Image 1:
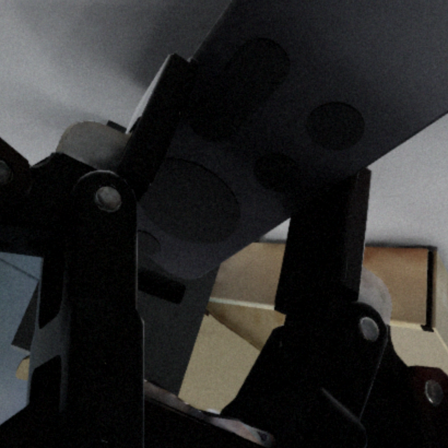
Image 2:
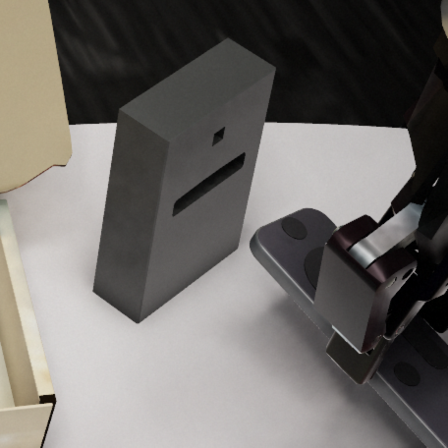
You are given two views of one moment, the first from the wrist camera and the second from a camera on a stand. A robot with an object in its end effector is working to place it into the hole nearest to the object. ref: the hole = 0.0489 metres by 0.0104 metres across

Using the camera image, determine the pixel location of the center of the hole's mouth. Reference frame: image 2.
[209, 183]
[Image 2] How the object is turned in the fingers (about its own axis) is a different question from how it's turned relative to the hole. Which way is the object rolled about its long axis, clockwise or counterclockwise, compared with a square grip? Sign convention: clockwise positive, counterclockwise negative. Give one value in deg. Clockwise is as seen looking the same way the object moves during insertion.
+11
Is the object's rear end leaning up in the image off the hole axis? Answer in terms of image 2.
No
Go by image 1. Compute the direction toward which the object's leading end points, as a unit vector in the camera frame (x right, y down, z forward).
[-0.40, 0.37, 0.84]
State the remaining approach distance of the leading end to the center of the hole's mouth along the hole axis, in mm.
33.6 mm
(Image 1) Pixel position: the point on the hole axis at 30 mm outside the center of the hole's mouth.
[151, 259]
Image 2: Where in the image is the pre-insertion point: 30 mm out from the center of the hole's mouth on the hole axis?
[263, 219]
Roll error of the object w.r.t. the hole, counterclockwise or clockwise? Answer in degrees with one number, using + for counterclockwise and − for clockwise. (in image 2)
-11
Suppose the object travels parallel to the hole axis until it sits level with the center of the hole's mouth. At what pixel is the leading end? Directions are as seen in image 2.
[217, 181]
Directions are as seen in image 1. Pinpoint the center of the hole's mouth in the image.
[132, 274]
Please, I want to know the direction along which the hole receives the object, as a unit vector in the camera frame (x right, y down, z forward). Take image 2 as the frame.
[-0.73, -0.51, 0.46]
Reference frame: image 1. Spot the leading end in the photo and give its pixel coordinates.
[140, 242]
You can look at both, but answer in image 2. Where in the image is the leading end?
[277, 221]
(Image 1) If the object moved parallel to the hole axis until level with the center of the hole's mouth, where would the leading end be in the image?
[121, 262]
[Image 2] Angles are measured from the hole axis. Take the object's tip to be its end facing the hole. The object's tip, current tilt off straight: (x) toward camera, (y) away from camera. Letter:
x
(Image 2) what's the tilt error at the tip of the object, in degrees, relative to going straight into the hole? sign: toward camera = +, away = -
+5°
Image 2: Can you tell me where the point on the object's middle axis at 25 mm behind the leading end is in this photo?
[316, 264]
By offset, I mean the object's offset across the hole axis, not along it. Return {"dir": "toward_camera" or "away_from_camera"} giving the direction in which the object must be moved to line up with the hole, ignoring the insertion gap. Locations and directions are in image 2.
{"dir": "toward_camera"}
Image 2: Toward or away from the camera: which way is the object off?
Away from the camera
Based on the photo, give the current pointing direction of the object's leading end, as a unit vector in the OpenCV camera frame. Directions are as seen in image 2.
[-0.62, -0.70, 0.35]
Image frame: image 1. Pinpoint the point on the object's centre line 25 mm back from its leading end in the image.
[172, 212]
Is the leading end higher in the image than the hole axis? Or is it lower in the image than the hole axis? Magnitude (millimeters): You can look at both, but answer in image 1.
5.0 mm higher
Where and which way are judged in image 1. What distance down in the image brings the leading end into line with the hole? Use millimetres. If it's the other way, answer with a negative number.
+5.0
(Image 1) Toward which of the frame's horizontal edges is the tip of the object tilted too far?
Toward the bottom edge
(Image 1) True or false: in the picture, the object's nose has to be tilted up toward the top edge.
True
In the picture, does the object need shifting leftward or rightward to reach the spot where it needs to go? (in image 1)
It needs shifting rightward.
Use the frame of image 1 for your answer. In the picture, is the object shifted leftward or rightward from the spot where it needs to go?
It's shifted leftward.
